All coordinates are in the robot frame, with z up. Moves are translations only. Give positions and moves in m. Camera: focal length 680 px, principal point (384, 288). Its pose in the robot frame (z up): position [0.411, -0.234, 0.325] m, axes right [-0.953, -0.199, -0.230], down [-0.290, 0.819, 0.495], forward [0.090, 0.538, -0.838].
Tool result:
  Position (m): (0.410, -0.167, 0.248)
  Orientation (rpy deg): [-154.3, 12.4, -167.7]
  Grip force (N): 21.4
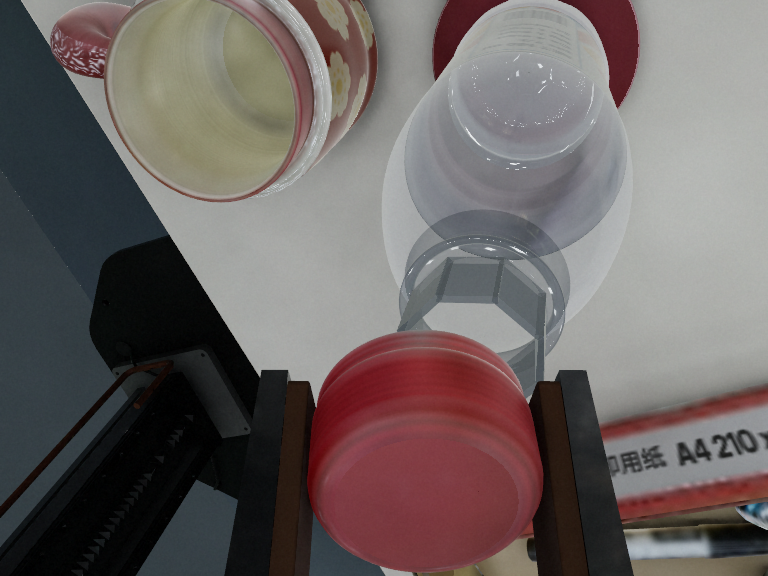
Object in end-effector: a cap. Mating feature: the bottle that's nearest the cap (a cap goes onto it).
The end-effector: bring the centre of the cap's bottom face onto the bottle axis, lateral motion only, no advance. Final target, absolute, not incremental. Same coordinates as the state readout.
(0.404, -0.167, 0.248)
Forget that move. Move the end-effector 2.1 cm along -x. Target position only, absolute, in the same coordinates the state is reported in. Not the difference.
(0.389, -0.167, 0.248)
